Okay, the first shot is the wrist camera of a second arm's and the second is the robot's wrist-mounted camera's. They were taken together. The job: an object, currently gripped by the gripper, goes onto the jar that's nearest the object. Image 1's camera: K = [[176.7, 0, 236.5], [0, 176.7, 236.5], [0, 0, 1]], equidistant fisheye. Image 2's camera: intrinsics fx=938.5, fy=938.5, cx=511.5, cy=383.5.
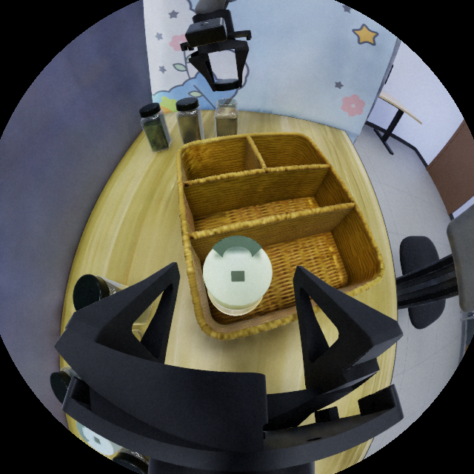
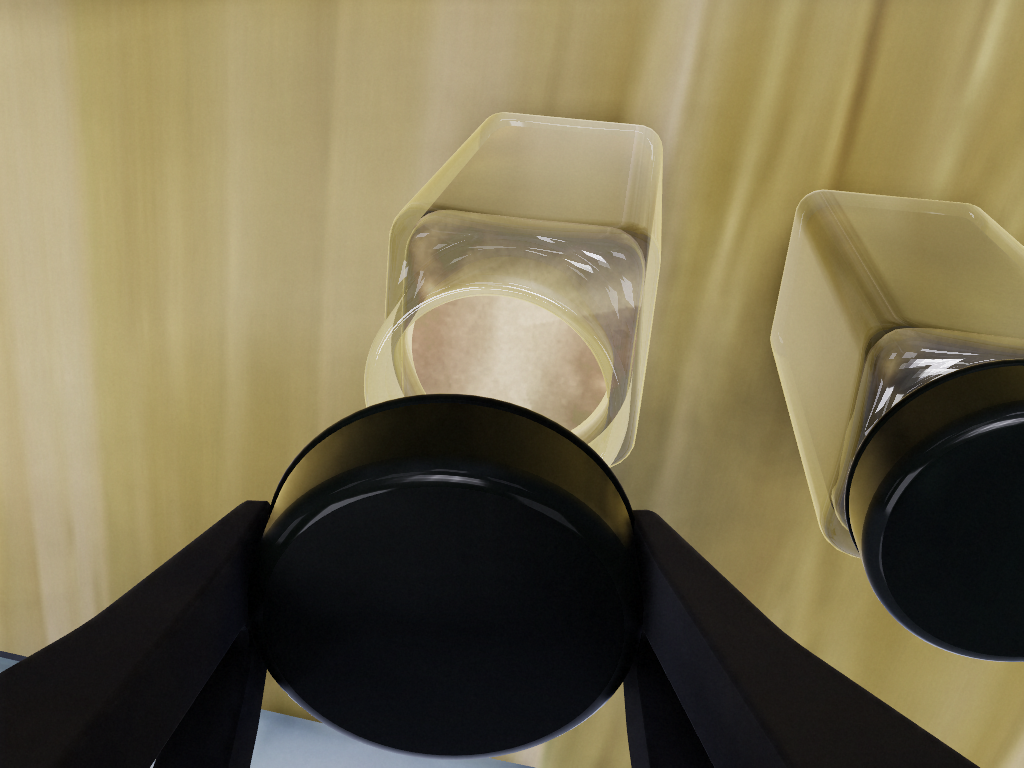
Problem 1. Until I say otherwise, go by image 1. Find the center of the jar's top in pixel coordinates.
(226, 101)
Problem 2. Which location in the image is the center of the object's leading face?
(227, 87)
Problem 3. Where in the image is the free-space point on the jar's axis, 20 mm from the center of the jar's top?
(226, 91)
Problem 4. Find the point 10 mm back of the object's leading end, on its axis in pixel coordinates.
(226, 82)
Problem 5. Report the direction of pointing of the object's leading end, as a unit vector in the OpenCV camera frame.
[0.10, 0.46, 0.88]
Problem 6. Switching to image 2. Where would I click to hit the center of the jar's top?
(494, 405)
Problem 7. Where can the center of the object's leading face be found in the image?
(453, 550)
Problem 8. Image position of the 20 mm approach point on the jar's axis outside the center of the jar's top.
(468, 481)
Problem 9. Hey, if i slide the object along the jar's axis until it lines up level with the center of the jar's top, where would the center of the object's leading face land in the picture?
(487, 447)
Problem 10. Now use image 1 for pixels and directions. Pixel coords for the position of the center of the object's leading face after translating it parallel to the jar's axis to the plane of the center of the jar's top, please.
(227, 99)
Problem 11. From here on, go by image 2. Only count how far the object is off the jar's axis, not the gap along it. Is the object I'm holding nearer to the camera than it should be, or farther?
It's farther than it should be.
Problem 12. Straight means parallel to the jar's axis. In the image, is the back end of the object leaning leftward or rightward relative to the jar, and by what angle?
Rightward, 8°
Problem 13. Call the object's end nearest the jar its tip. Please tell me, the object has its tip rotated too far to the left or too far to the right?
Too far to the left.
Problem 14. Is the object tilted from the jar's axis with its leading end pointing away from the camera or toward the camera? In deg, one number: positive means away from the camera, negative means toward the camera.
-1
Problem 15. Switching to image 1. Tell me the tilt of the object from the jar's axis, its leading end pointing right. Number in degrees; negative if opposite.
+7
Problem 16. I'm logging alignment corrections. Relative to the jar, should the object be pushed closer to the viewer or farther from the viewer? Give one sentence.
It should be pushed closer to the viewer.
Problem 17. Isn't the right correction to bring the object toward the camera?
Yes
